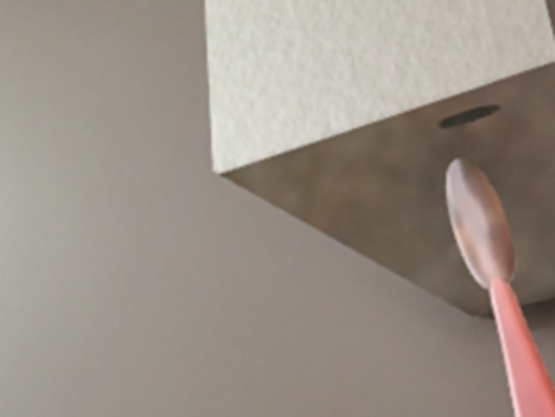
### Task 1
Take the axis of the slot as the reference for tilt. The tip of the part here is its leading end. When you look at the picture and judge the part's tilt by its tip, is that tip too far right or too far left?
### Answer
The tip is too far left.
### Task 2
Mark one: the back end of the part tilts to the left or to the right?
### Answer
right
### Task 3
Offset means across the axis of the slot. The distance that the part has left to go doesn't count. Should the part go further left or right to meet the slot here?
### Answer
right
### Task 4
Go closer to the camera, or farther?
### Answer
Closer.
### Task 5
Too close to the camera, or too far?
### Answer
Too far.
